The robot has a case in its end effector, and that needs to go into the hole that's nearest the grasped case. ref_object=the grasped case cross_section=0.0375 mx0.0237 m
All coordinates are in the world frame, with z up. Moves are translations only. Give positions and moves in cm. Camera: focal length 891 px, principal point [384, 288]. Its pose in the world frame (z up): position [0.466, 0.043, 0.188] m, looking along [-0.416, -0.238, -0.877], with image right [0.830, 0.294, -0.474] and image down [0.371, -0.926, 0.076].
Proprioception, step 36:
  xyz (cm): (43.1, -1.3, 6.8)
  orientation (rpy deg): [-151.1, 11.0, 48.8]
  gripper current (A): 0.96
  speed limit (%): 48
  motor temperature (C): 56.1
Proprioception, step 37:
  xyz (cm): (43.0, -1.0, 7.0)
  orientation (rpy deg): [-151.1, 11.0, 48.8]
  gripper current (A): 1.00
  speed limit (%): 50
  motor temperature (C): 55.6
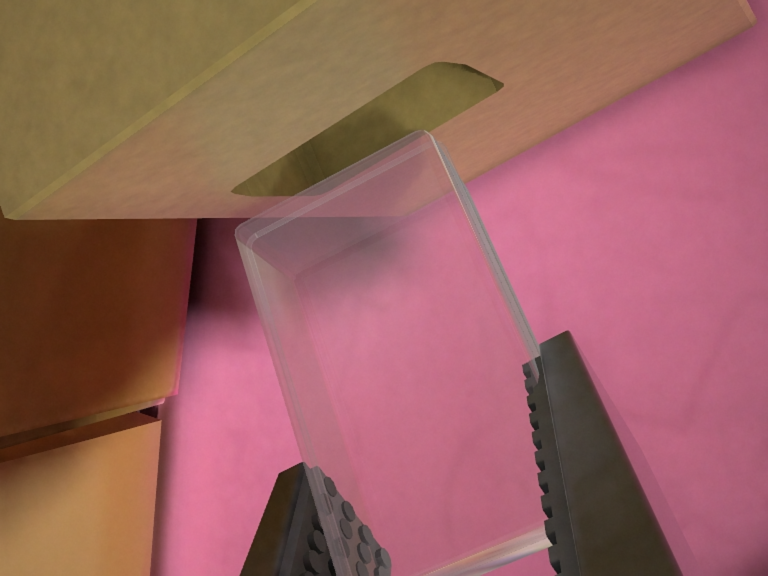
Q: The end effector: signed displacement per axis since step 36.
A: (-0.1, 0.3, 0.2)
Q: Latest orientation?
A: [-151.1, 11.0, 48.8]
